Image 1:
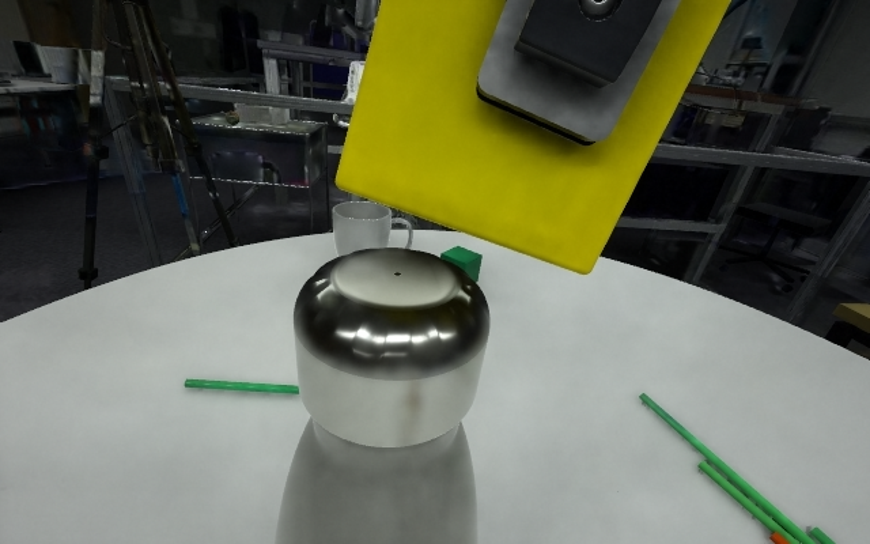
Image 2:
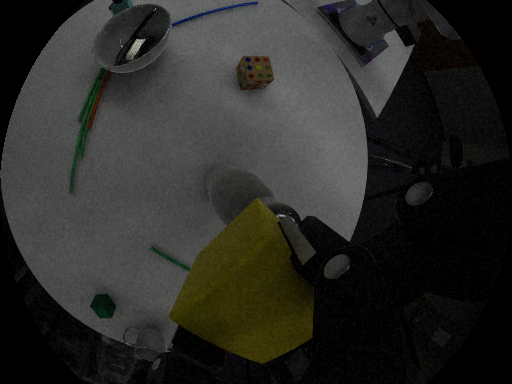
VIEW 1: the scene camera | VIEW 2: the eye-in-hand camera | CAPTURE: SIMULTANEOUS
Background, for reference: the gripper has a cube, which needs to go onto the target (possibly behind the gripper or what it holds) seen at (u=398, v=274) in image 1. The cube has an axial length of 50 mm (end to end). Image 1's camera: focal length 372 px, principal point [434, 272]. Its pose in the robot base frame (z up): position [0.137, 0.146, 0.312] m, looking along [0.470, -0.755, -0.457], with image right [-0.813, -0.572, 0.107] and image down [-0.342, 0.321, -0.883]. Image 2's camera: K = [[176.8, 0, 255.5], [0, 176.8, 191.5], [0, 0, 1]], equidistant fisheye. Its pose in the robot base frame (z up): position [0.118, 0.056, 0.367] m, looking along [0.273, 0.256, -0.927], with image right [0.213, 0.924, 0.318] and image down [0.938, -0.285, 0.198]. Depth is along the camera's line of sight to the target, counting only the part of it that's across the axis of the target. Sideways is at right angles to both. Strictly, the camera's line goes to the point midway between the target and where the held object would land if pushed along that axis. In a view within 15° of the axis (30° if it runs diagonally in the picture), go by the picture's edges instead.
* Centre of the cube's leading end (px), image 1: [460, 212]
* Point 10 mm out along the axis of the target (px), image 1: [401, 230]
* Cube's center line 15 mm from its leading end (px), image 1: [483, 150]
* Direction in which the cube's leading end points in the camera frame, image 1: [-0.33, 0.89, 0.31]
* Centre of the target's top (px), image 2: [280, 238]
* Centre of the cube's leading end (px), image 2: [256, 255]
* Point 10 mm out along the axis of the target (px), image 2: [287, 245]
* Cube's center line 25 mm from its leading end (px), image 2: [259, 282]
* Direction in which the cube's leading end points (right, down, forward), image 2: [-0.06, -0.16, 0.99]
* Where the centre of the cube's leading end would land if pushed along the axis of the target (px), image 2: [251, 247]
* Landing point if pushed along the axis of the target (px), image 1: [454, 250]

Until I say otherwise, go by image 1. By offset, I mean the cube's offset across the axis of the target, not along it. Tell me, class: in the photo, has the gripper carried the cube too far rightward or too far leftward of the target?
It has carried it too far rightward.

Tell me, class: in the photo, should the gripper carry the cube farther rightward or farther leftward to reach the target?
It should carry it farther leftward.

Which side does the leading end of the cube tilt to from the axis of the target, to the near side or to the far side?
Near side

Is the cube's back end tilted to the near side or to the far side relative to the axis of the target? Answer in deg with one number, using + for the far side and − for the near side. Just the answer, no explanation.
8.4

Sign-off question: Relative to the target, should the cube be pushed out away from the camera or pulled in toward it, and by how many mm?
In toward the camera, 16.0 mm

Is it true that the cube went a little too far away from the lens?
Yes

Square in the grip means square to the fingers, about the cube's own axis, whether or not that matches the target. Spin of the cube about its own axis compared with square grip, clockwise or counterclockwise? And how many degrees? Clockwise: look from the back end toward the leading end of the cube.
1.8° counterclockwise

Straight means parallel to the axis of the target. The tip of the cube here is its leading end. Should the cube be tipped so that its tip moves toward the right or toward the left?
Its tip should move toward the right.

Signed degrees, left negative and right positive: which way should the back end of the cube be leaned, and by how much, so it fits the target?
-12.9°

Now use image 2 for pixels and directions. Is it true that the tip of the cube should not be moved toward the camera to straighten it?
No

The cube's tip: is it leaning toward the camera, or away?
away
